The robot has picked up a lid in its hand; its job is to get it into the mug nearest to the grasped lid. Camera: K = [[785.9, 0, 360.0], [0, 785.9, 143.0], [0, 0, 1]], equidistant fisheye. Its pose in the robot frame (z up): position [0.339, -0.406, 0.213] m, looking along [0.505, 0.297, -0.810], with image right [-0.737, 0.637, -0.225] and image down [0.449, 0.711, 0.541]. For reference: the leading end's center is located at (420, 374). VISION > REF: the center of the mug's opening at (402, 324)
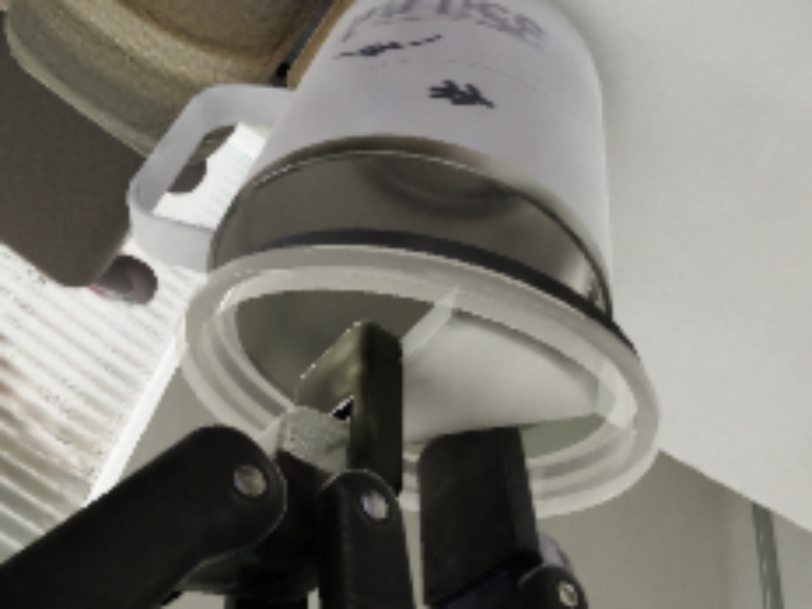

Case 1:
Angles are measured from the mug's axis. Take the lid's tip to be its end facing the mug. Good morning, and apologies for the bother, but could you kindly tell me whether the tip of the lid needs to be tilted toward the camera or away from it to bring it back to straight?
Away
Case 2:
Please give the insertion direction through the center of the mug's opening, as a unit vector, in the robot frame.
[0.00, 0.00, -1.00]
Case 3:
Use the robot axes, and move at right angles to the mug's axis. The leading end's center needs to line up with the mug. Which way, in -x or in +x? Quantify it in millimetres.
+x, 9.7 mm
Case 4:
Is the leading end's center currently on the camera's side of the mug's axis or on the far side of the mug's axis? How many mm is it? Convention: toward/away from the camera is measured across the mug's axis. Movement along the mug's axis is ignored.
camera's side, 7.8 mm
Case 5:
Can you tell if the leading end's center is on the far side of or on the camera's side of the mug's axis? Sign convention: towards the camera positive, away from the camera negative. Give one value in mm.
7.8
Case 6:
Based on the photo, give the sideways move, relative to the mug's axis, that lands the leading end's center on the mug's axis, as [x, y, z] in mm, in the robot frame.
[9.7, 0.9, 0.0]
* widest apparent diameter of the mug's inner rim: 399 px
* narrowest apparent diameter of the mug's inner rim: 275 px
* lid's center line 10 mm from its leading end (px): (407, 420)
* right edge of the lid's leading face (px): (631, 424)
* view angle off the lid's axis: 60.7 degrees
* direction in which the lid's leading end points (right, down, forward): [0.27, -0.67, 0.69]
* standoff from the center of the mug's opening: 18.6 mm
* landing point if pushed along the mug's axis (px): (435, 306)
